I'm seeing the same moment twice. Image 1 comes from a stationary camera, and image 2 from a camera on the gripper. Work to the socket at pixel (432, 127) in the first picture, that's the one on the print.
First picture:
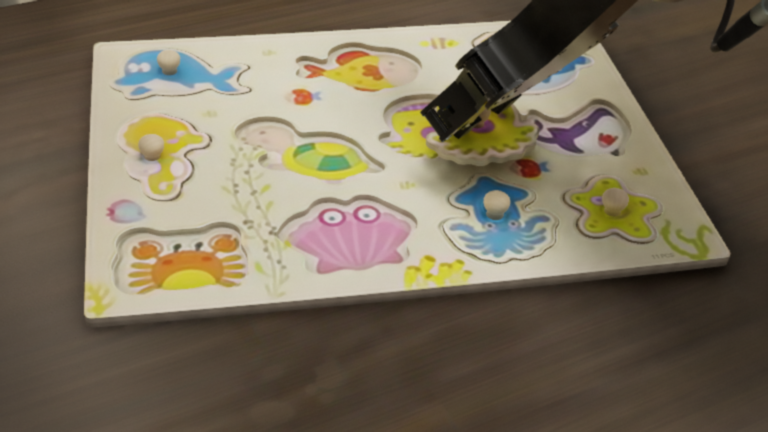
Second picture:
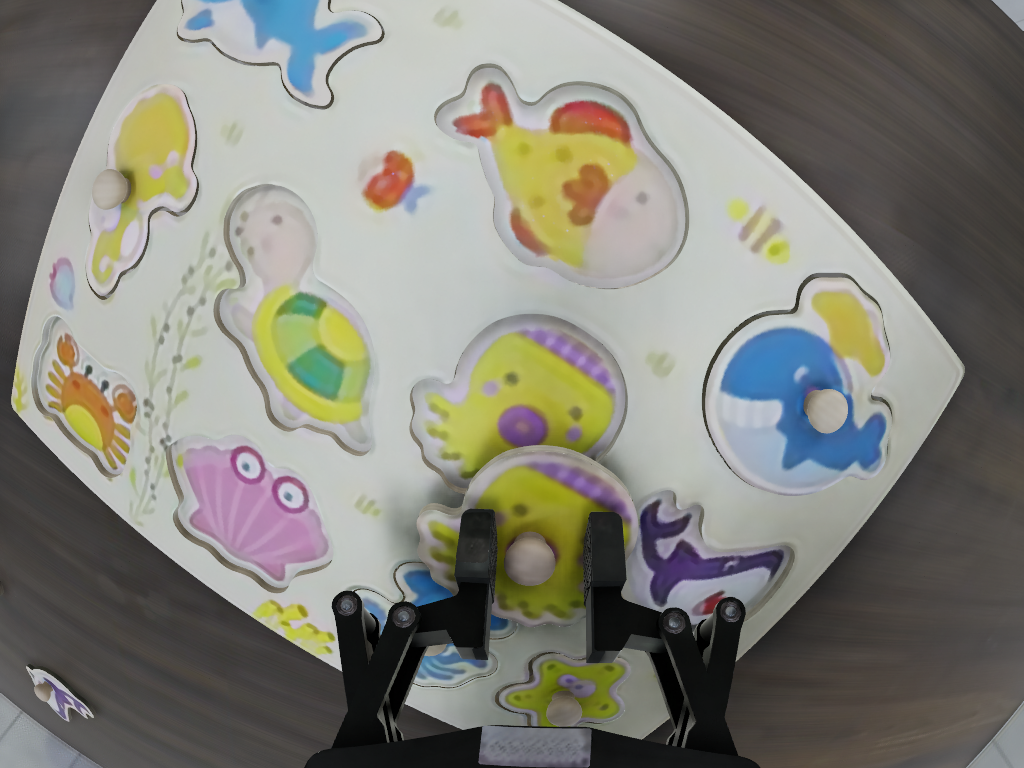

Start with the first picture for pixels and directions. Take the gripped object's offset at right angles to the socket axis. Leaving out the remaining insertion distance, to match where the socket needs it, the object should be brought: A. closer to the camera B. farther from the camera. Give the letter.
B

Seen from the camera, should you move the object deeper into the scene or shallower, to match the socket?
Deeper

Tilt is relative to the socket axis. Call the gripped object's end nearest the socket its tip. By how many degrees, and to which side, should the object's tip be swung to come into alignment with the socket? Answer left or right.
2 degrees, right

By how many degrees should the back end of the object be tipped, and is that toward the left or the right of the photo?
2°, toward the left.

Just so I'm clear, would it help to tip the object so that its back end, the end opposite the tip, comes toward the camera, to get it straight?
No
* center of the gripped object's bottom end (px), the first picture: (479, 131)
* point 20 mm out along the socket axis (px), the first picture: (435, 96)
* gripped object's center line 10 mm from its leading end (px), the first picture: (481, 116)
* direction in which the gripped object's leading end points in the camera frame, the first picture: [-0.07, 0.71, 0.70]
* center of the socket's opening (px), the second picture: (521, 427)
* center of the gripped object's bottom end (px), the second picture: (529, 546)
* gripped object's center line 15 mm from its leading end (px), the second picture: (528, 581)
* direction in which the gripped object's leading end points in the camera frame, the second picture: [0.05, -0.30, 0.95]
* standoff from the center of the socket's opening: 12.6 mm
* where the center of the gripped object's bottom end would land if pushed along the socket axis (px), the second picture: (528, 523)
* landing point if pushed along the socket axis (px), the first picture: (476, 150)

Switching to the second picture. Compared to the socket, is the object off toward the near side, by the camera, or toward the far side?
Toward the far side, 29.8 mm.

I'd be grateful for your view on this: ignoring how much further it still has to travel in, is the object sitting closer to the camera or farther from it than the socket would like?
farther
